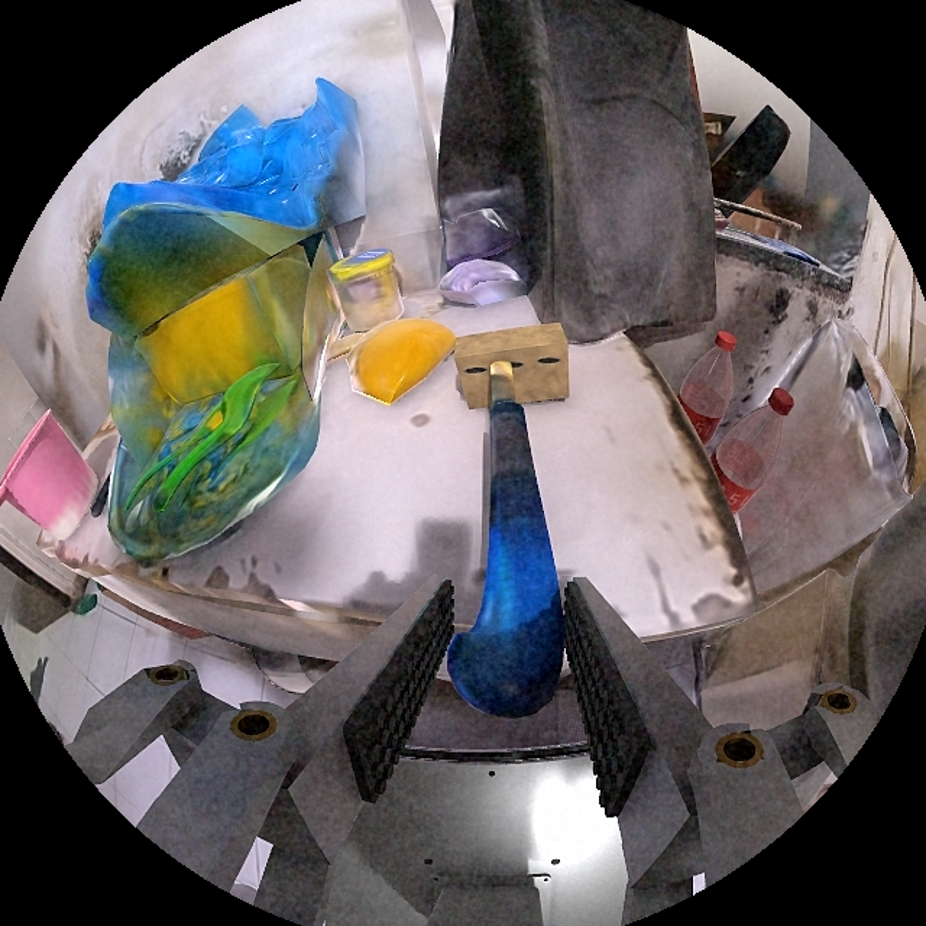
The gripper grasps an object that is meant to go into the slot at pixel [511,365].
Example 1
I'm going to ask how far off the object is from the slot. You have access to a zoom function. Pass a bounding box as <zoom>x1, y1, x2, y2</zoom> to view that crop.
<zoom>410, 330, 560, 480</zoom>
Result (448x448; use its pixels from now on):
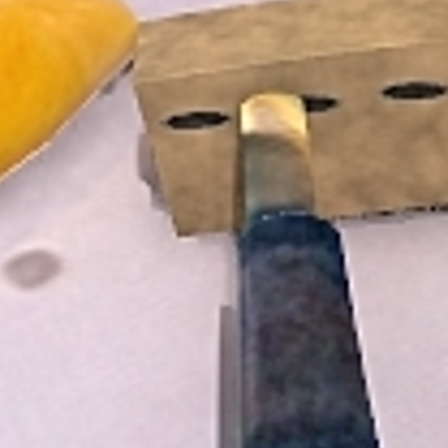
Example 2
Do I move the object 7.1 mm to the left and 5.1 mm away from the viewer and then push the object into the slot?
No. That move goes the wrong way. Tilt the object's rear end 3° away from the viewer, pivoting on its leading end. Move the object 7.1 mm to the right and 5.1 mm away from the viewer. Then slide it straight in.
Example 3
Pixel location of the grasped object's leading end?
(271,94)
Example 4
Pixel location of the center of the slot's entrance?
(305,104)
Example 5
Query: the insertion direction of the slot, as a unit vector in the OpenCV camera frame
[0.05, -0.77, 0.64]
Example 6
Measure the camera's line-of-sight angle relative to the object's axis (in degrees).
30
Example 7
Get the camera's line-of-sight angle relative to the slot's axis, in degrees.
34
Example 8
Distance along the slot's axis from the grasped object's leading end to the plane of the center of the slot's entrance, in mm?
2.4 mm
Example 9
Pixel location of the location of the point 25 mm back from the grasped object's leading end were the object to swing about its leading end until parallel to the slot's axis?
(276,163)
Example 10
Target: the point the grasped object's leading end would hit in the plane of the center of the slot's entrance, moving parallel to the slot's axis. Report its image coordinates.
(271,88)
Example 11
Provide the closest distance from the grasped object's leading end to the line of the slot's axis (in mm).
8.7
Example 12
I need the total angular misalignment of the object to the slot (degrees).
3
